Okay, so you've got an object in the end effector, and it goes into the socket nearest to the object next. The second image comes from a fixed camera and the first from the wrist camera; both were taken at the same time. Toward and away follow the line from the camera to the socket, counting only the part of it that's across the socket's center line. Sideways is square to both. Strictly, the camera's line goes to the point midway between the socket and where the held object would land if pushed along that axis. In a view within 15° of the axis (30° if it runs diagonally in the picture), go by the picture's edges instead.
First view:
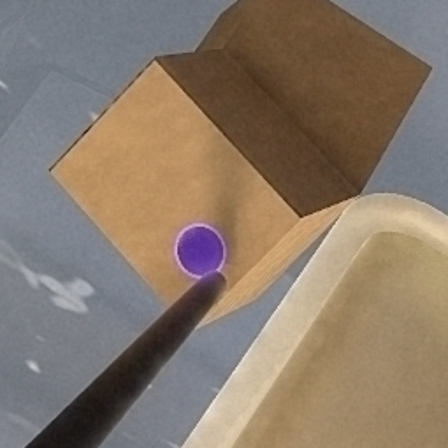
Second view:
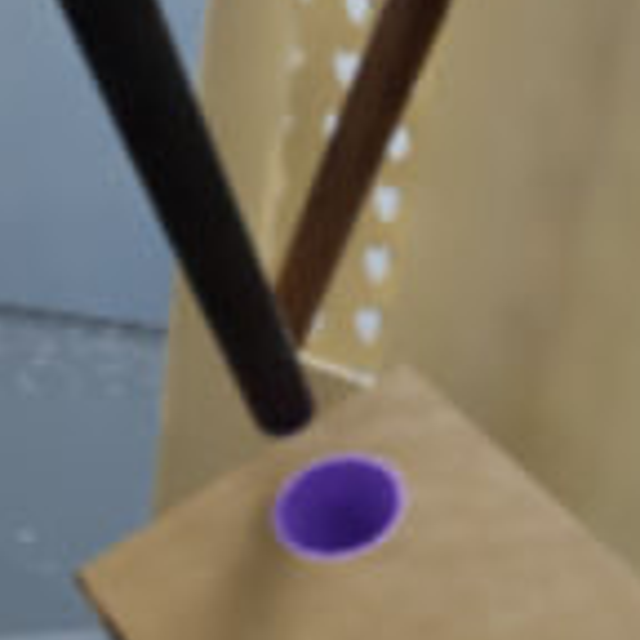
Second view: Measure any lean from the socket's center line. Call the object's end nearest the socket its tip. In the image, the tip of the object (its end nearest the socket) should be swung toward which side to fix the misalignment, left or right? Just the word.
left
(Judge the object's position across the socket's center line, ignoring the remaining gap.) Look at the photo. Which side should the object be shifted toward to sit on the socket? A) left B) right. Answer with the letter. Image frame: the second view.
B
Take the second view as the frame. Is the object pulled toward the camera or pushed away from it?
pushed
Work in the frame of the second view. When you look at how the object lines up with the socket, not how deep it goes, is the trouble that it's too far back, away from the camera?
Yes
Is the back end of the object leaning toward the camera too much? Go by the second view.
No
